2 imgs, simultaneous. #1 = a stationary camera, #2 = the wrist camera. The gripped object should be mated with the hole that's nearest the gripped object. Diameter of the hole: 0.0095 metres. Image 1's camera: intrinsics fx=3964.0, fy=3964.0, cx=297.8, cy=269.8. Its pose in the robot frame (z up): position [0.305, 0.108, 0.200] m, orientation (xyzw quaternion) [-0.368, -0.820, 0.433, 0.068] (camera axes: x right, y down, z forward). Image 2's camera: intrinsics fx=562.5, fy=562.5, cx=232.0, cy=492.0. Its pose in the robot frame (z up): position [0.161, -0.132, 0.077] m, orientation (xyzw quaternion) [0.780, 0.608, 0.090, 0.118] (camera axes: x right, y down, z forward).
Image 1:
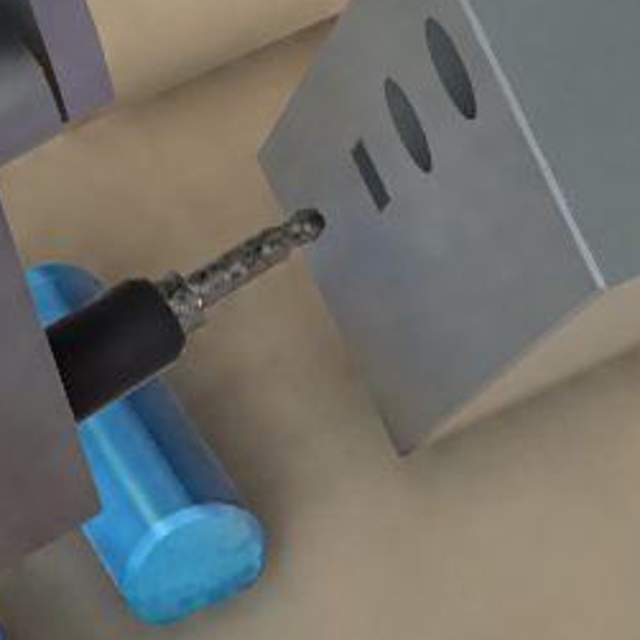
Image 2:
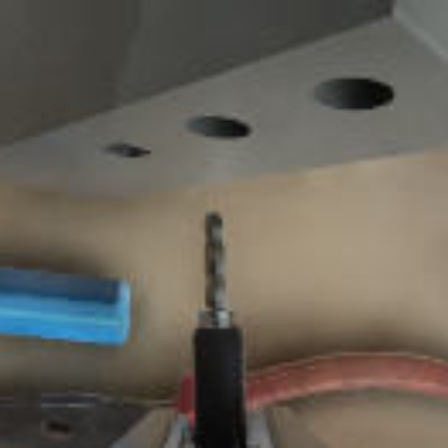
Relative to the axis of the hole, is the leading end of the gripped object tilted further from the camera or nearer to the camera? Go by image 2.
Nearer
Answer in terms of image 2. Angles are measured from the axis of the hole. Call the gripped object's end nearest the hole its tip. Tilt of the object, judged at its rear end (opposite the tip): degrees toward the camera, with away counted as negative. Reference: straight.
-4°
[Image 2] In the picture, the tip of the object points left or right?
left
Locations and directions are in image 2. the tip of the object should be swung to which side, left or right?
right
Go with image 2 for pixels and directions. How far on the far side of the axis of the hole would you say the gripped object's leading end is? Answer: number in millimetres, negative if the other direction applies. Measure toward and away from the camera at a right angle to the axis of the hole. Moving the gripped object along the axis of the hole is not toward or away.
+5.6
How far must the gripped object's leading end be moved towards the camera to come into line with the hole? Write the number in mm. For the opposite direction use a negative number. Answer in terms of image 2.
+5.6
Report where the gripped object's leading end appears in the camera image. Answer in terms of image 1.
[321, 215]
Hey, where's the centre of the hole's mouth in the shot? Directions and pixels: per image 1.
[407, 125]
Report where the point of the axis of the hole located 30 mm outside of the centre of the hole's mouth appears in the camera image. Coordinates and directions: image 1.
[109, 258]
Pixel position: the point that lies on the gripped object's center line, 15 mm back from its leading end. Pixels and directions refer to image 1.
[184, 300]
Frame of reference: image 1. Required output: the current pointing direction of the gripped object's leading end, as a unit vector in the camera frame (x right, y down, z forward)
[0.83, -0.51, 0.22]
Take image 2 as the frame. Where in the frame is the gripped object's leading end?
[212, 212]
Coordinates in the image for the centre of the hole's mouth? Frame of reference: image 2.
[217, 128]
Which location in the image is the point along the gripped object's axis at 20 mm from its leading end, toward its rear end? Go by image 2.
[217, 343]
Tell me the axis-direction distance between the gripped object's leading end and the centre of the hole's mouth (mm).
9.9
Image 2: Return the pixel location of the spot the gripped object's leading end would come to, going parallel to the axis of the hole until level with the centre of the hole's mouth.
[217, 140]
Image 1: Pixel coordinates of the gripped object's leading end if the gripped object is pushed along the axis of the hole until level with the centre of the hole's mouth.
[418, 172]
